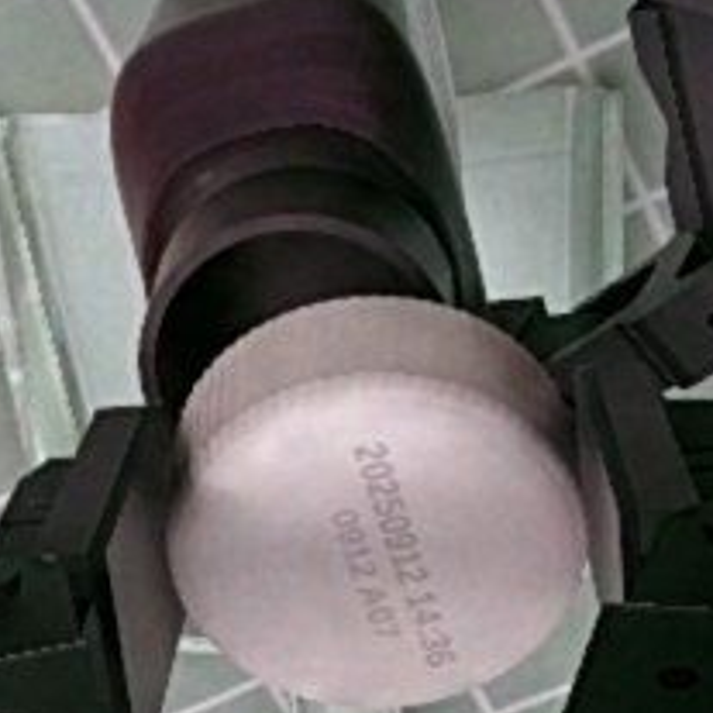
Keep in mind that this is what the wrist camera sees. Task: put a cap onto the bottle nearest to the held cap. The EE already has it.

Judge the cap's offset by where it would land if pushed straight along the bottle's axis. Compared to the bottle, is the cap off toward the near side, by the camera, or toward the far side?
Toward the far side, 5.7 mm.
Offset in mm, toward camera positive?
-5.7 mm
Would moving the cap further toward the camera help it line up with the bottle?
Yes
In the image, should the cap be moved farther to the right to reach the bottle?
No
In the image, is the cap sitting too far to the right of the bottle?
Yes
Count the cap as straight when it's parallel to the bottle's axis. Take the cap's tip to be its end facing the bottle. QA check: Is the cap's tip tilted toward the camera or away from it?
The tip is tilted 11° toward the camera.
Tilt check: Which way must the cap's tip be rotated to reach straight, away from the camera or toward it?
The tip must be rotated 11° away from the camera.
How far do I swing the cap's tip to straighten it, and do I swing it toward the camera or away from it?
11°, away from the camera
